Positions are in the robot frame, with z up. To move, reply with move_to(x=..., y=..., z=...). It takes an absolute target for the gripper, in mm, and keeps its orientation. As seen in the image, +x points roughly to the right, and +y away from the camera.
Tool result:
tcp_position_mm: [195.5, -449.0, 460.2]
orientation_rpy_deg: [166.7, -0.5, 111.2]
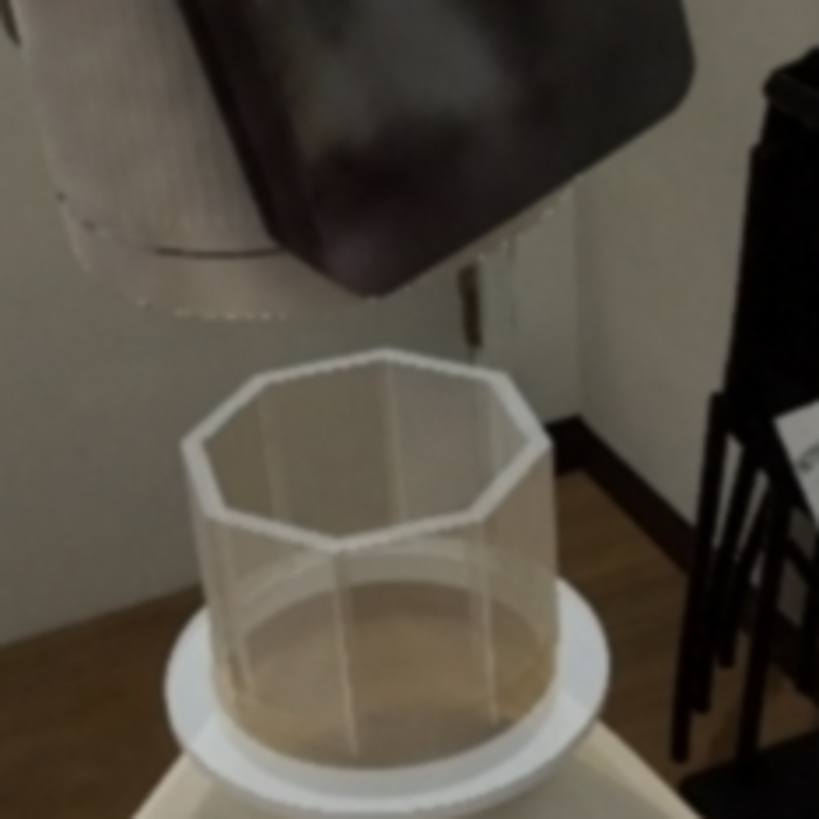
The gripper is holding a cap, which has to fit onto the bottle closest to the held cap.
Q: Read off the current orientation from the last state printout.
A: [166.7, -0.5, 111.2]
